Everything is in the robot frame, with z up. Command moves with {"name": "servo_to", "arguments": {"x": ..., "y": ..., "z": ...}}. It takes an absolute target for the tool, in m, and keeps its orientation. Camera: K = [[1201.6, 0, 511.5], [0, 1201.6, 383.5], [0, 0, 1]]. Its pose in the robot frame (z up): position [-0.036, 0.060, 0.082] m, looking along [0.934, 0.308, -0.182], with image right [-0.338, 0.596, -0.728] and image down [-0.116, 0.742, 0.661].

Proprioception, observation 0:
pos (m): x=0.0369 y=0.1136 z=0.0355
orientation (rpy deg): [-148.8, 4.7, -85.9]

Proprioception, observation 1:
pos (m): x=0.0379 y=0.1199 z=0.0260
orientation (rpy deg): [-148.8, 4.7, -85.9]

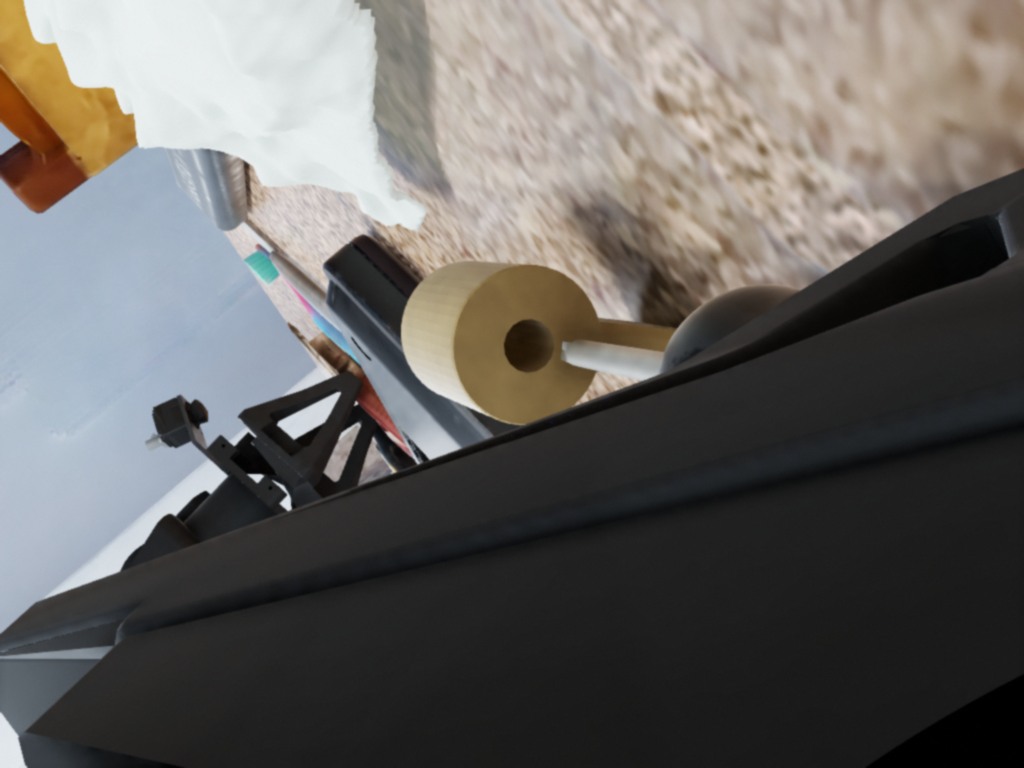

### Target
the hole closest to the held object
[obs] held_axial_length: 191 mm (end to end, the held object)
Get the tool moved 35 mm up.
{"name": "servo_to", "arguments": {"x": 0.0379, "y": 0.1199, "z": 0.0610}}
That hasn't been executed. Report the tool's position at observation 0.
x=0.0369 y=0.1136 z=0.0355
